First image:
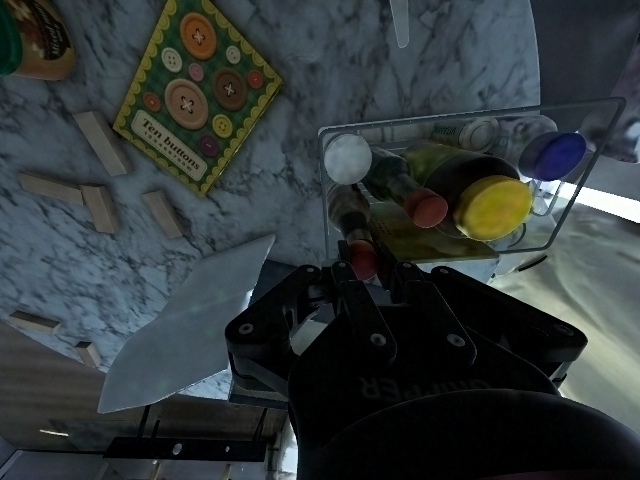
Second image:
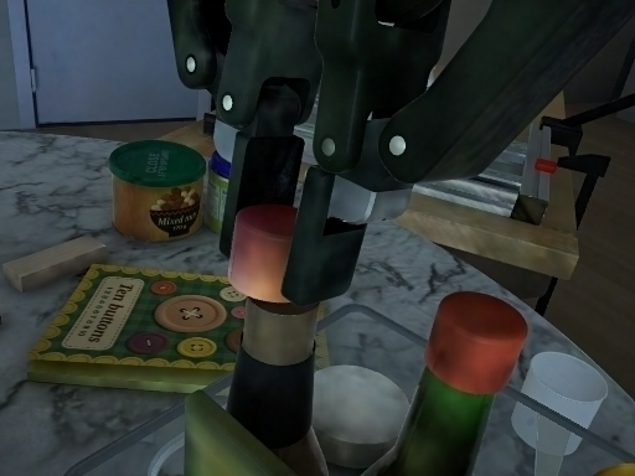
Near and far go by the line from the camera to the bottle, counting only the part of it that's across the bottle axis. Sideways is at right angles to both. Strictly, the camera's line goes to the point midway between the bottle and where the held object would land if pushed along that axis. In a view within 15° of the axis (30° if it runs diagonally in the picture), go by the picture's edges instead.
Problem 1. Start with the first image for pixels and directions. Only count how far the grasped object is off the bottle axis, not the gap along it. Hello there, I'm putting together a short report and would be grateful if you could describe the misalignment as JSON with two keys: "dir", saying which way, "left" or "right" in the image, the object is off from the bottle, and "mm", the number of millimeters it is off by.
{"dir": "left", "mm": 4.1}
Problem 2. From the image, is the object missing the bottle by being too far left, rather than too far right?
Yes
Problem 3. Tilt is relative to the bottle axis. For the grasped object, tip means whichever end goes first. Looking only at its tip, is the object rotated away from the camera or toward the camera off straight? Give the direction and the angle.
Away from the camera, 5.8°
